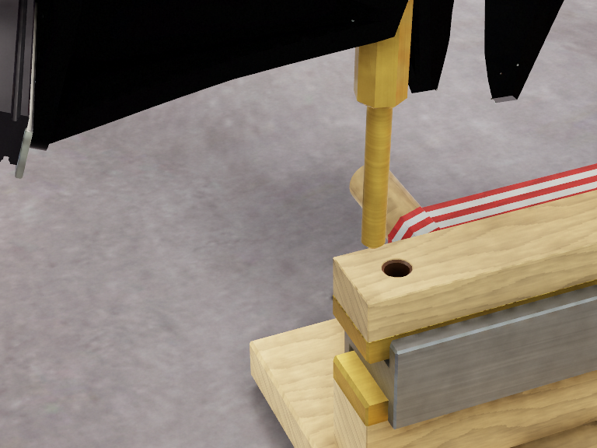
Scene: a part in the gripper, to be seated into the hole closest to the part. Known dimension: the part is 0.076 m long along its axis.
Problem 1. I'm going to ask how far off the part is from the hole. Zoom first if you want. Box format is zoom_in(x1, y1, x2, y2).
zoom_in(250, 130, 480, 360)
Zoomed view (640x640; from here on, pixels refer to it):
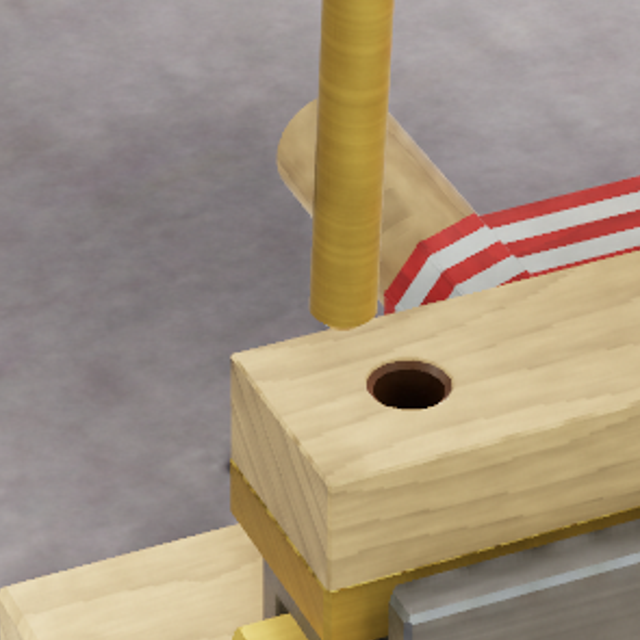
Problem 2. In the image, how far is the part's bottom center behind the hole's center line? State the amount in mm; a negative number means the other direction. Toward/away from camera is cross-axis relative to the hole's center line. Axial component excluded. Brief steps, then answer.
Bottom at (342, 319), hole at (409, 383)
Gap along the axis ≈ 10.8 mm
Pushed straight in, it lands at (340, 418)
Its miss has a component of 36.8 px toward the viewer
Scale that way ≈ 6.57 px/mm
Offset = 36.8 / 6.57 = 5.6 mm
So: -5.6
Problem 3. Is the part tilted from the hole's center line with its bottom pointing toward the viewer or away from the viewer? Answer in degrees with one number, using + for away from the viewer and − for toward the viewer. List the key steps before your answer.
Bottom at (342, 319)
30 mm back along its center line: (356, 34)
If it were straight, that would be at (346, 27)
The difference has a component of 6.5 px toward the viewer
At about 6.15 px/mm, that's 6.5 / 6.15 = 1.1 mm
Its back end leans asin(1.1 / 30) = 2° that way, so its bottom points away from the viewer
So: 2
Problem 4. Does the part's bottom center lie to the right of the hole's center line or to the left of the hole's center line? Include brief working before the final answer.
Bottom at (342, 319), hole at (409, 383)
Gap along the axis ≈ 10.8 mm
Pushed straight in, it lands at (340, 418)
Its miss has a component of 67.6 px to the left
Scale that way ≈ 11.14 px/mm
Offset = 67.6 / 11.14 = 6.1 mm
So: left
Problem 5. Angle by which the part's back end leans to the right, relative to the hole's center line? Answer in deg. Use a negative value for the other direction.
2
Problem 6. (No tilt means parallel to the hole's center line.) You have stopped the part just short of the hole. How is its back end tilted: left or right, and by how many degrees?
Right, 2°
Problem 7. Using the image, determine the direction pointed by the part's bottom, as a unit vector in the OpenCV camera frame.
[-0.01, 0.80, 0.59]
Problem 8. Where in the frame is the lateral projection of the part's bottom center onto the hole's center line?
(412, 285)
